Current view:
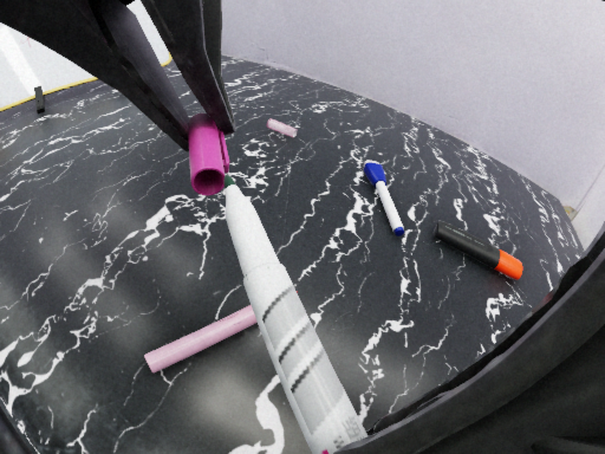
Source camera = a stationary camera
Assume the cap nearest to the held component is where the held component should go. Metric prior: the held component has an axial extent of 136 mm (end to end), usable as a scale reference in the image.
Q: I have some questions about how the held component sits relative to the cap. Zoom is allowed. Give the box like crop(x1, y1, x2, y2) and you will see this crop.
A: crop(140, 130, 270, 260)
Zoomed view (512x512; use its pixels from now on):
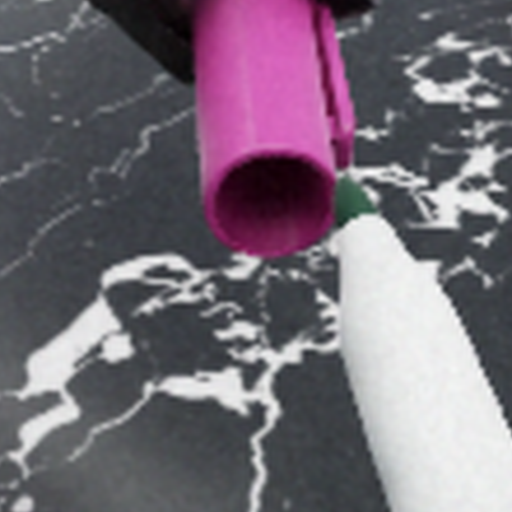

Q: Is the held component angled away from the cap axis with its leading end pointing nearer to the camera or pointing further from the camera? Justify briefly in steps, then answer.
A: If it were straight, the held component would be seen about 36° from end-on
It's seen about 40° from end-on
Its back end leans 40 - 36 = 4° further from the camera, so its leading end points nearer to the camera
Answer: nearer

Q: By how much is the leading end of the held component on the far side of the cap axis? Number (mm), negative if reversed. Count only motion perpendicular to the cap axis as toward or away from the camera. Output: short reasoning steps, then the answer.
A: Leading end at (343, 180), cap at (272, 205)
Gap along the axis ≈ 1.7 mm
Pushed straight in, it lands at (340, 167)
Its miss has a component of 24.6 px nearer to the camera
Scale that way ≈ 10.44 px/mm
Offset = 24.6 / 10.44 = 2.4 mm
Answer: -2.4

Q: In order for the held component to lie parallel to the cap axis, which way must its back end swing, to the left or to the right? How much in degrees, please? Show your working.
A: Leading end at (343, 180)
20 mm back along its center line: (412, 368)
If it were straight, that would be at (384, 363)
The difference has a component of 26.7 px to the right
At about 15.64 px/mm, that's 26.7 / 15.64 = 1.7 mm
Its back end leans asin(1.7 / 20) = 5° that way, so its leading end points to the left
Answer: left, 5°

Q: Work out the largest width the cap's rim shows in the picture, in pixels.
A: 118 px

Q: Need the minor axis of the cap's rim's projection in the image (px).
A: 95 px

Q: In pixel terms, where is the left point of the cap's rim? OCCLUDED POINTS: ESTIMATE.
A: (214, 216)

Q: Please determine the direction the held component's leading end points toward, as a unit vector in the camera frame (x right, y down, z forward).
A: [-0.39, -0.72, 0.58]
